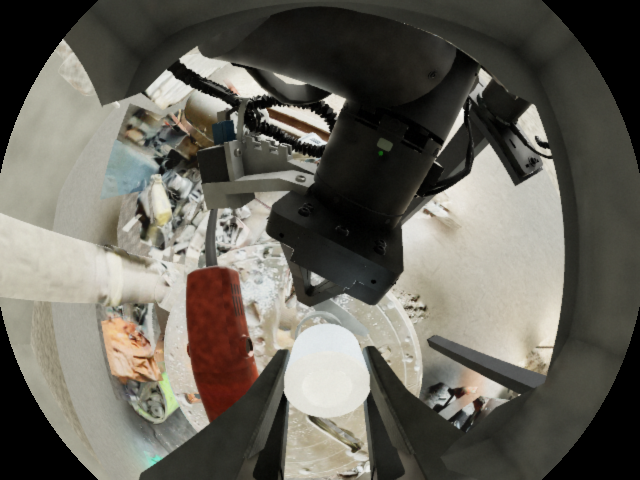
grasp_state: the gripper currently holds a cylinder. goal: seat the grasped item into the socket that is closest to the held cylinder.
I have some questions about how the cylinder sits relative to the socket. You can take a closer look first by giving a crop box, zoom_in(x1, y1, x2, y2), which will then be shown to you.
zoom_in(270, 280, 400, 410)
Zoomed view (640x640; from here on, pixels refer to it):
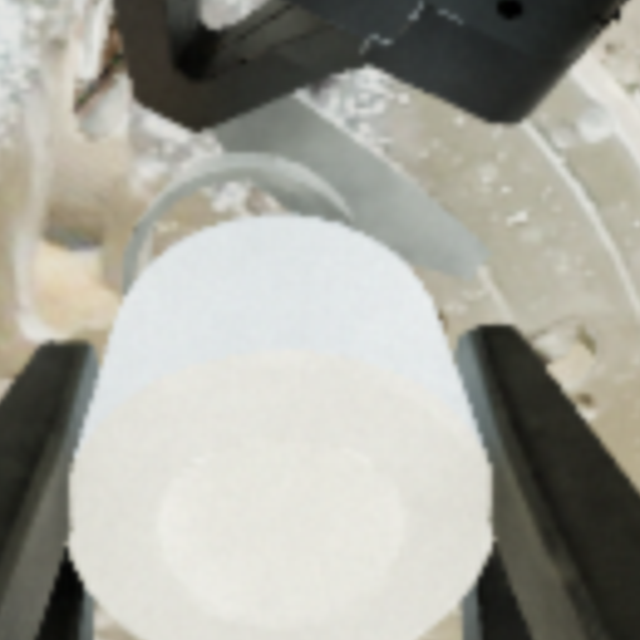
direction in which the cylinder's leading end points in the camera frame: [0.01, 0.01, 1.00]
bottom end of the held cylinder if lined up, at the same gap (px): [223, 412]
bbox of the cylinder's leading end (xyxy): [112, 210, 439, 488]
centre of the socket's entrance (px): [244, 287]
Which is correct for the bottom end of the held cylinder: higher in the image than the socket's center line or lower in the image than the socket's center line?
higher
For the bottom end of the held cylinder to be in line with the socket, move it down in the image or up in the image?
down
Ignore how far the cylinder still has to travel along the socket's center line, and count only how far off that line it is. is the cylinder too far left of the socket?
no
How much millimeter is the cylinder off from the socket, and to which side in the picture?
6 mm to the right
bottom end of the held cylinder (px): [276, 359]
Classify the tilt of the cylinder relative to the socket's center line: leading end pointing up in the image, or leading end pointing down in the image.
up
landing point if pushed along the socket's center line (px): [279, 250]
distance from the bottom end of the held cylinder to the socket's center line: 8 mm
